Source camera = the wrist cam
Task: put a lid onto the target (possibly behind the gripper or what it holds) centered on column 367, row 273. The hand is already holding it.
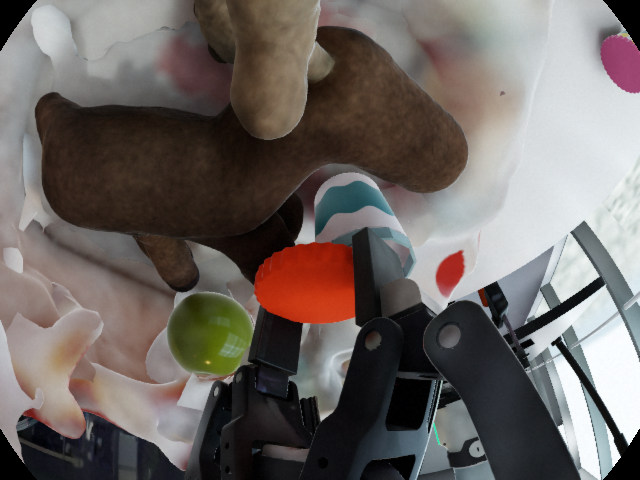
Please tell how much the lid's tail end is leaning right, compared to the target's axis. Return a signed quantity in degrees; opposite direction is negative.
-4
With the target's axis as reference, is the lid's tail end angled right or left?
left
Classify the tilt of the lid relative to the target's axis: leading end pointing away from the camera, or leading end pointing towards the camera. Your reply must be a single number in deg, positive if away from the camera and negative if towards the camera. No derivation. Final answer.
0
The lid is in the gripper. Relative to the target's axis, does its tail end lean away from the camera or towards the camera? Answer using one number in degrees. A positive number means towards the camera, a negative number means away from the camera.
0
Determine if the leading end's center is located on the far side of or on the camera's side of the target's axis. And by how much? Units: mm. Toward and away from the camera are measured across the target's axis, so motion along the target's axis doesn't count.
camera's side, 6.6 mm
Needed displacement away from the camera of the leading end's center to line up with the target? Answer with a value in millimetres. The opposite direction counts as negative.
6.6
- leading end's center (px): (319, 282)
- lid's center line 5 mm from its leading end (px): (319, 293)
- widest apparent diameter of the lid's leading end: 126 px
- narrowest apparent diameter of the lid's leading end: 69 px
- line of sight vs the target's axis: 57°
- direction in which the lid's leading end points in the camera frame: [-0.03, -0.74, 0.67]
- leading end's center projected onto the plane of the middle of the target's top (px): (318, 273)
